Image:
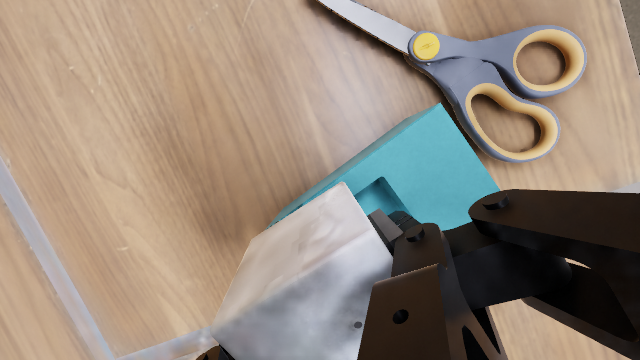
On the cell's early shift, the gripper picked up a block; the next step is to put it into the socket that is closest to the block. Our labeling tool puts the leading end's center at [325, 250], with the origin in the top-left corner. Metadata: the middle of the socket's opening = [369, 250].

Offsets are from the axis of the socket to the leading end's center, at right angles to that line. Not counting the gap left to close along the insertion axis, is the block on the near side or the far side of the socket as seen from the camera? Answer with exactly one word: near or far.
near

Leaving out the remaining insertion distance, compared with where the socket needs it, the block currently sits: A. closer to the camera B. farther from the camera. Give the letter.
A

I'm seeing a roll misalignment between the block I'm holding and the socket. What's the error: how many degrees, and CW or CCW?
4° CW

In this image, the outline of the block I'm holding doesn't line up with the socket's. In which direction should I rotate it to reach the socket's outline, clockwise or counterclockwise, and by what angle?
Counterclockwise, 4°.

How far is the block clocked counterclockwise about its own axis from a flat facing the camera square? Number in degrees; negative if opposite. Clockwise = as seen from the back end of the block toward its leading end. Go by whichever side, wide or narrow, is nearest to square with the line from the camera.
25

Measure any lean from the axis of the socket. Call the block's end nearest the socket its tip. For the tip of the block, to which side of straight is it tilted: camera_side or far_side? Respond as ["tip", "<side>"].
["tip", "camera_side"]

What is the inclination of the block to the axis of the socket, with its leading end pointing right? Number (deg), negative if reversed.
-4

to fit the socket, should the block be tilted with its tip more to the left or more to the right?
right
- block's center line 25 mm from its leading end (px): [330, 283]
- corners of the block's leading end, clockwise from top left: [250, 238], [342, 179], [396, 262], [310, 312]
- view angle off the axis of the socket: 25 deg
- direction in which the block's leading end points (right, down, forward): [-0.06, -0.24, 0.97]
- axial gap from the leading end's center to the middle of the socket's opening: 6.5 mm
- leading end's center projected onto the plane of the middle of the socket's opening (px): [326, 245]
